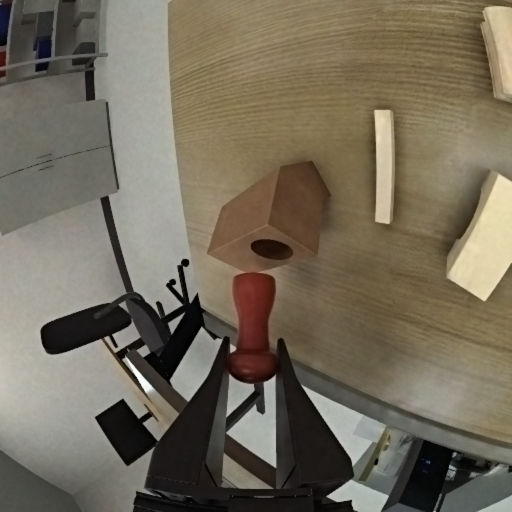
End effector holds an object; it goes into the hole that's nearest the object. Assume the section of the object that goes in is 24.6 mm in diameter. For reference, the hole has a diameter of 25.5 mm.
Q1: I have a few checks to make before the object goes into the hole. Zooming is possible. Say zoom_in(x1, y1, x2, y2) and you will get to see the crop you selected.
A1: zoom_in(130, 200, 380, 450)
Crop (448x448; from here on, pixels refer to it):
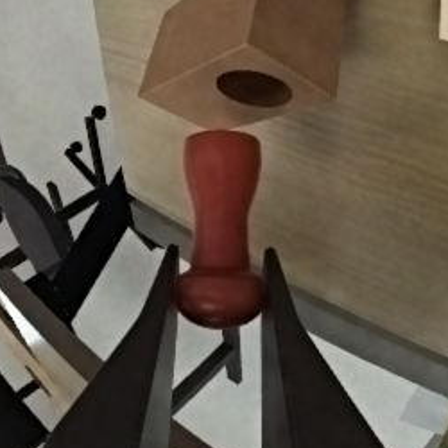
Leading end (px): (222, 141)
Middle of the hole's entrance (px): (254, 90)
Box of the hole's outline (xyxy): [216, 70, 292, 107]
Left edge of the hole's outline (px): (215, 82)
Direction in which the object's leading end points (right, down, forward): [0.01, -0.92, 0.40]
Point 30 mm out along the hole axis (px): (236, 177)
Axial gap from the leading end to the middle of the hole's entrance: 18.9 mm
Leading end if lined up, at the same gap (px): (243, 143)
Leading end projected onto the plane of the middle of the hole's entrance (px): (234, 88)

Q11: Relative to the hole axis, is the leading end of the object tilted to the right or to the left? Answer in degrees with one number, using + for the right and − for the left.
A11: -11

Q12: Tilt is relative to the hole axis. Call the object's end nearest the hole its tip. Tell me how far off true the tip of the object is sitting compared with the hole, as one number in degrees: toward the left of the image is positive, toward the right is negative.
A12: 11°

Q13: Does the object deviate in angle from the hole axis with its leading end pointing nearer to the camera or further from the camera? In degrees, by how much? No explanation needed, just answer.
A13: 1° nearer
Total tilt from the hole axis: 11°
